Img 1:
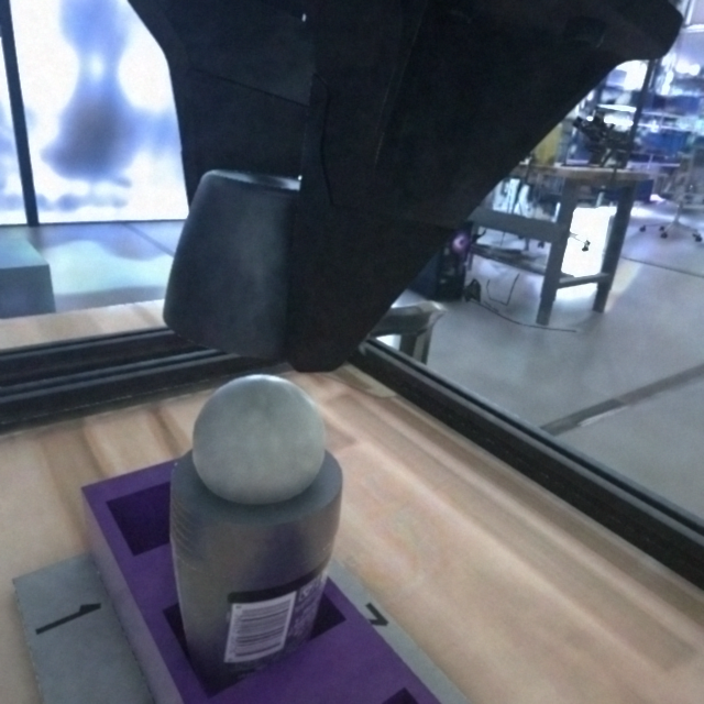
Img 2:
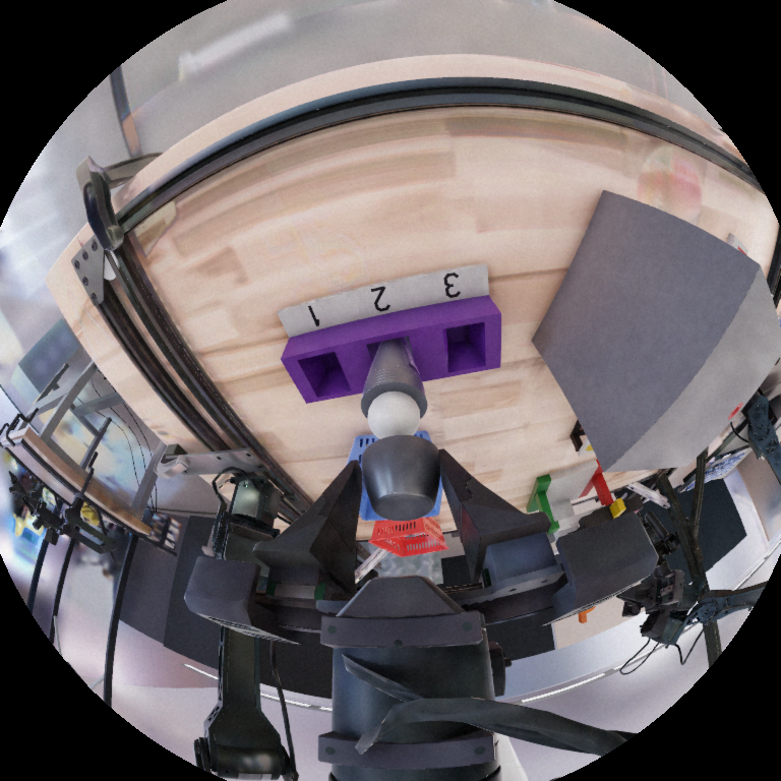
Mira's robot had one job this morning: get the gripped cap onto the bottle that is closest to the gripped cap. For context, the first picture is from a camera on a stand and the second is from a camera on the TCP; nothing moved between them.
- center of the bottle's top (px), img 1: [260, 382]
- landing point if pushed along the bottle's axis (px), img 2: [399, 437]
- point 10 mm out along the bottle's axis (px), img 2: [395, 451]
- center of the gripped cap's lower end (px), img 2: [401, 461]
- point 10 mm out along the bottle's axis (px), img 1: [261, 344]
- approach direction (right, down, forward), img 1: [-0.08, 0.92, 0.39]

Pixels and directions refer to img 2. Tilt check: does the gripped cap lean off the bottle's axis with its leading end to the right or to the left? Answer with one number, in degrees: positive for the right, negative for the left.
0
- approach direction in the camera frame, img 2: [-0.03, -0.69, 0.72]
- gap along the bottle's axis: 16.7 mm
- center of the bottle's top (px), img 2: [394, 438]
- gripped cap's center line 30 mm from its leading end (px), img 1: [281, 187]
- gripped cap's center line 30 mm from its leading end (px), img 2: [404, 507]
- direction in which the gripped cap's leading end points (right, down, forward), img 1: [-0.16, 0.92, 0.35]

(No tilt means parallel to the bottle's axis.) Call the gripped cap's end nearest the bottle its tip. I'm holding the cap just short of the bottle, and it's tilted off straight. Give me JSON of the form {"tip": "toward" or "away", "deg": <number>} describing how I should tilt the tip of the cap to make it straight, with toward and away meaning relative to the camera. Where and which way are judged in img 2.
{"tip": "toward", "deg": 5}

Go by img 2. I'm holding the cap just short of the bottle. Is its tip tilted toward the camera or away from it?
Away from the camera.
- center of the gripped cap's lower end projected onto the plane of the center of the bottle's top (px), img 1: [265, 387]
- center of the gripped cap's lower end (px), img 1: [266, 322]

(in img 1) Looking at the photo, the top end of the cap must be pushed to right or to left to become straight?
left

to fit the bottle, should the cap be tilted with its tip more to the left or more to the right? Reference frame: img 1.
right
